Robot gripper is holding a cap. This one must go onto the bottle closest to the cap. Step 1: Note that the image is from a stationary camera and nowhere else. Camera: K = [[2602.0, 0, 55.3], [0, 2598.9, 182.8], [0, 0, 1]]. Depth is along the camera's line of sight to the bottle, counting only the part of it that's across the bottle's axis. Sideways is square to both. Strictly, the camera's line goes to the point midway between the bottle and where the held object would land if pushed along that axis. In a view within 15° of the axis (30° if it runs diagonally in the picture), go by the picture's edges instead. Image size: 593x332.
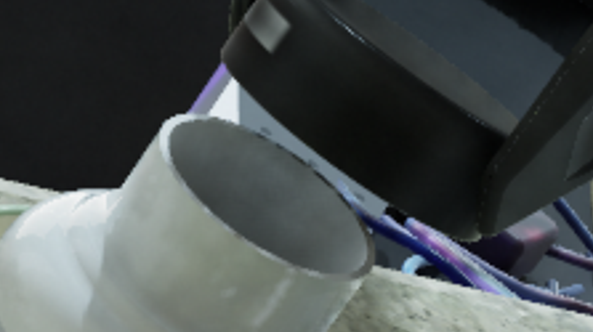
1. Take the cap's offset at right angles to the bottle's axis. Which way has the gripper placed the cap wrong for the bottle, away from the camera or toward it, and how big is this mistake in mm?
Away from the camera, 9 mm.
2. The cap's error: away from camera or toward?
Away from the camera.
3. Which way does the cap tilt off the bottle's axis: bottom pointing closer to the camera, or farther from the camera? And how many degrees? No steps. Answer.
closer, 13°
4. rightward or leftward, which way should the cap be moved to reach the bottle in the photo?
leftward
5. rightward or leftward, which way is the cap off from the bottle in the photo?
rightward
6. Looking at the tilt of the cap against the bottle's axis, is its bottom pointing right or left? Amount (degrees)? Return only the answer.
left, 1°
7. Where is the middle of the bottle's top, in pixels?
(268, 195)
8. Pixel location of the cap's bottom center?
(348, 146)
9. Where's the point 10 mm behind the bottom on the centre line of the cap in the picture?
(395, 82)
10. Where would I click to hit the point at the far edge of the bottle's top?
(297, 155)
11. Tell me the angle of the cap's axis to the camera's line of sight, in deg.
81°
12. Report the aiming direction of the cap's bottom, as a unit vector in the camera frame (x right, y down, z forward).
[-0.57, 0.79, 0.23]
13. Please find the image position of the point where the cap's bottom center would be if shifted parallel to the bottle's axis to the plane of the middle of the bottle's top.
(314, 193)
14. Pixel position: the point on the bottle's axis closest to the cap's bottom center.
(302, 146)
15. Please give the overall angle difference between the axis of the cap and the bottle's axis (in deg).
13°
